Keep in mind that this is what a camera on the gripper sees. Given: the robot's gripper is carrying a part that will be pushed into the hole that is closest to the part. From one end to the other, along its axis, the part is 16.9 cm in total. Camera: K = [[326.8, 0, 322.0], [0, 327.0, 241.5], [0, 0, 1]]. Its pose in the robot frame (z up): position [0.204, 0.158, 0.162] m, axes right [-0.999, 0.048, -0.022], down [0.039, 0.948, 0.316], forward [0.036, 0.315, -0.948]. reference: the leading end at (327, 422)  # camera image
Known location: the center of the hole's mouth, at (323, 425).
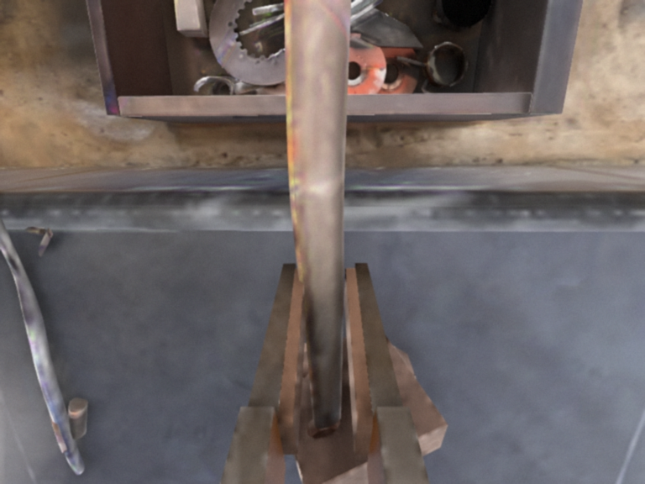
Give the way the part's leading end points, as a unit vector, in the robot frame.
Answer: [0.03, 1.00, -0.09]

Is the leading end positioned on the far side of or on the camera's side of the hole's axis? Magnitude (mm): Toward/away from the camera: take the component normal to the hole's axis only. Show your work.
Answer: Leading end at (327, 422), hole at (323, 425)
Gap along the axis ≈ 2.8 mm
Pushed straight in, it lands at (327, 426)
Its miss has a component of 1.6 px towards the camera
Scale that way ≈ 2.69 px/mm
Offset = 1.6 / 2.69 = 0.6 mm
Answer: Camera's side, 0.6 mm

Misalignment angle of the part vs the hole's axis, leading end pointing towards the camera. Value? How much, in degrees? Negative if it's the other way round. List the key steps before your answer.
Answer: Leading end at (327, 422)
50 mm back along its center line: (325, 312)
If it were straight, that would be at (320, 335)
The difference has a component of 24.5 px away from the camera
At about 2.55 px/mm, that's 24.5 / 2.55 = 9.6 mm
Its rear end leans asin(9.6 / 50) = 11° that way, so its leading end points towards the camera
Answer: 11

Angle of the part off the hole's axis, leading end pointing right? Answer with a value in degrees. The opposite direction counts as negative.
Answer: -3

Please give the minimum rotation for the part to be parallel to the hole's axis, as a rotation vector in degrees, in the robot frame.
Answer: [-11, 1, 2]

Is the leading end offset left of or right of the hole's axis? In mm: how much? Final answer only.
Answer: Right, 1.6 mm

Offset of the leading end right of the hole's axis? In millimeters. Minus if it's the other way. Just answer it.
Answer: 1.6
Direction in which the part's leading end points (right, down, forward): [0.02, 0.92, 0.40]
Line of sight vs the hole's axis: 26°
